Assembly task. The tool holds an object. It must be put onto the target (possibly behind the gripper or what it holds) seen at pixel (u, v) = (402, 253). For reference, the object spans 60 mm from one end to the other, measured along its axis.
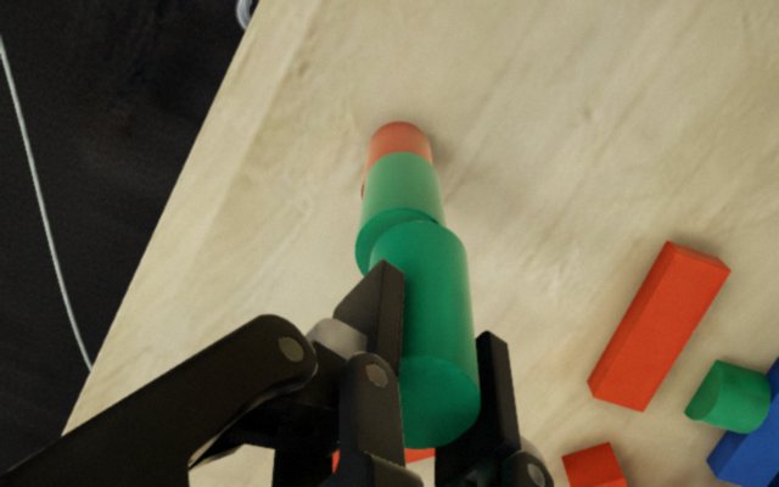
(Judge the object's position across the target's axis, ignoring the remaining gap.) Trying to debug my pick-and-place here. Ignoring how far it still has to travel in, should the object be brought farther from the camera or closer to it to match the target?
Closer
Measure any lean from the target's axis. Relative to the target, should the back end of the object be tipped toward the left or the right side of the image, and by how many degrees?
Toward the right side, 2.2 degrees
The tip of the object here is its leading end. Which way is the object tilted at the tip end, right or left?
Right
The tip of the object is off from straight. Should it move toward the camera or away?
away
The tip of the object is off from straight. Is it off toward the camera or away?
toward
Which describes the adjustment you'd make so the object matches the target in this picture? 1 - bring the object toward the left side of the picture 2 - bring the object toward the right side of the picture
1
